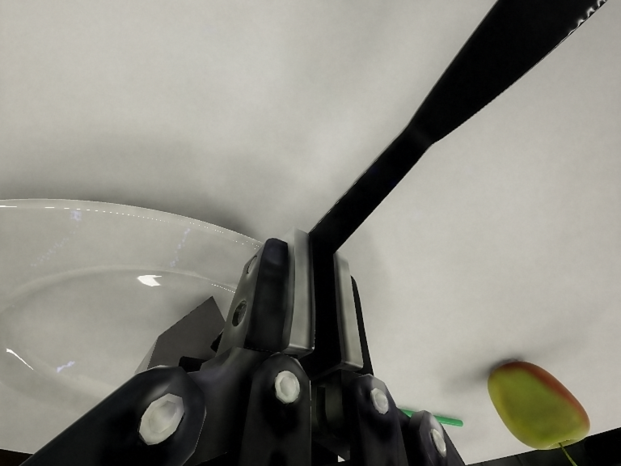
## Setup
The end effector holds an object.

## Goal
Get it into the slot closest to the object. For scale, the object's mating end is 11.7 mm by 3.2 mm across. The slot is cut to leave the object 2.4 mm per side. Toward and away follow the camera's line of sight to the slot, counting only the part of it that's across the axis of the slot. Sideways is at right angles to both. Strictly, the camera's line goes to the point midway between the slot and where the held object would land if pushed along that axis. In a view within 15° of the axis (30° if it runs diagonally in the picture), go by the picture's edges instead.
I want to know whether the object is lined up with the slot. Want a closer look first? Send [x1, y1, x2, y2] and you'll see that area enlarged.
[160, 300, 280, 420]
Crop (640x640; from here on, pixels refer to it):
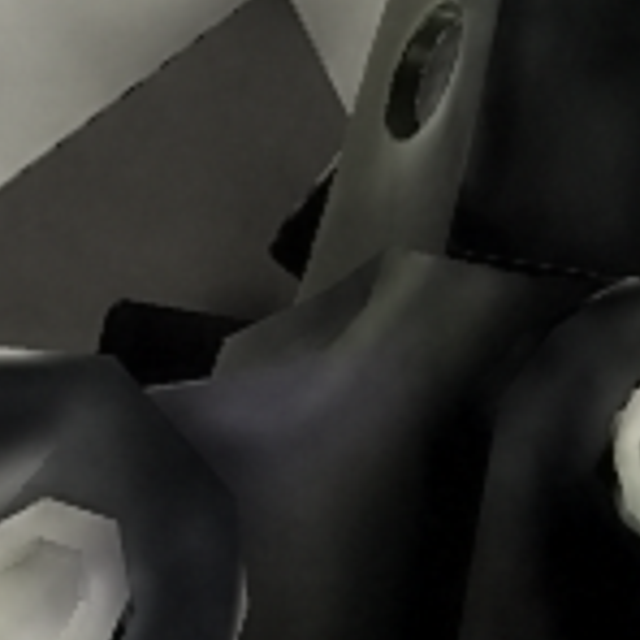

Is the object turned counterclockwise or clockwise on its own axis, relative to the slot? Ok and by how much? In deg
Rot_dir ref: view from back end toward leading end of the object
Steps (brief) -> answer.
Across its leading end, its midline runs from [270, 239] to [382, 309]
Matched to the slot, that would run from [261, 263] to [389, 286]
So it's rolled about 22° clockwise
Answer: 22° clockwise

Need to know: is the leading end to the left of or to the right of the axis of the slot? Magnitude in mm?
2.5 mm right

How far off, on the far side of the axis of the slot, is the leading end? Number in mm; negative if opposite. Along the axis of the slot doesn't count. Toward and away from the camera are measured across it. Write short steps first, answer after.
Leading end at [326, 275], slot at [205, 364]
Gap along the axis ≈ 4.2 mm
Pushed straight in, it lands at [304, 299]
Its miss has a component of 115.4 px to the far side
Scale that way ≈ 12.41 px/mm
Offset = 115.4 / 12.41 = 9.3 mm
Answer: 9.3
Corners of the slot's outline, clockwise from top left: [110, 297], [311, 330], [298, 431], [82, 404]
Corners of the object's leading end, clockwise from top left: [279, 224], [390, 294], [374, 326], [260, 255]
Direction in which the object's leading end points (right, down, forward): [-0.59, 0.69, 0.43]
